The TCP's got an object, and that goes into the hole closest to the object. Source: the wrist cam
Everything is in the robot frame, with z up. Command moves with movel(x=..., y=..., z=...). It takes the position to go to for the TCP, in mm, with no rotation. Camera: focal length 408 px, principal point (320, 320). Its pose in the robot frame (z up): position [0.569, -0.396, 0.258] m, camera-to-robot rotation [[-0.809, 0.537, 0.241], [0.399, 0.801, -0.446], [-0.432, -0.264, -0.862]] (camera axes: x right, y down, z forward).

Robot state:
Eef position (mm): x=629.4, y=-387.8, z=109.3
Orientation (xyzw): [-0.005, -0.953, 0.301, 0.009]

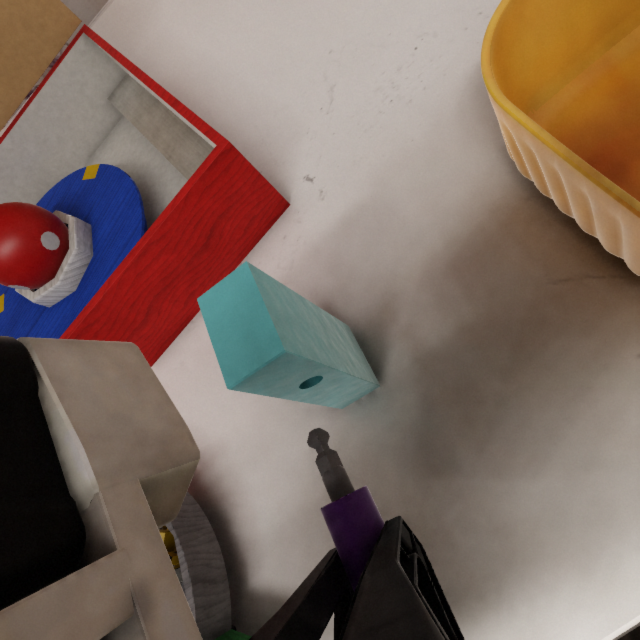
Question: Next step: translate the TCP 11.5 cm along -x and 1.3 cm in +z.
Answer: movel(x=514.4, y=-387.8, z=122.3)
